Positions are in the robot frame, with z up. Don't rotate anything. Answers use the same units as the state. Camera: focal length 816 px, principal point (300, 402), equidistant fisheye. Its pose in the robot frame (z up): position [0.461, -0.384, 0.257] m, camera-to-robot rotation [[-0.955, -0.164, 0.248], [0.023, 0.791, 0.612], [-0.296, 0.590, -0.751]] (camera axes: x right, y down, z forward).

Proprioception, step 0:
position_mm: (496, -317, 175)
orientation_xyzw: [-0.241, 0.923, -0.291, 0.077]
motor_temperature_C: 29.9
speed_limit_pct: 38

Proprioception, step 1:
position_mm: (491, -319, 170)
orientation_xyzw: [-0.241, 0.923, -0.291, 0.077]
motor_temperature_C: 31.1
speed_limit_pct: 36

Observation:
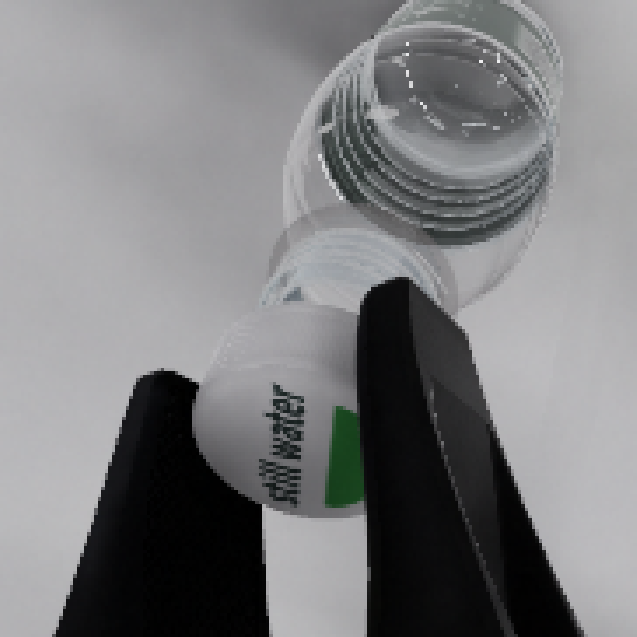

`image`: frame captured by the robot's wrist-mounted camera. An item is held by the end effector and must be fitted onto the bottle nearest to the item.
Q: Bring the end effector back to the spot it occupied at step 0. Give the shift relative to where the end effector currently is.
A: (5, 2, 5)
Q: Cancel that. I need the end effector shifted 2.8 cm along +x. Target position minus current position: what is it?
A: (28, 0, 0)
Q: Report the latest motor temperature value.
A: 31.1 C
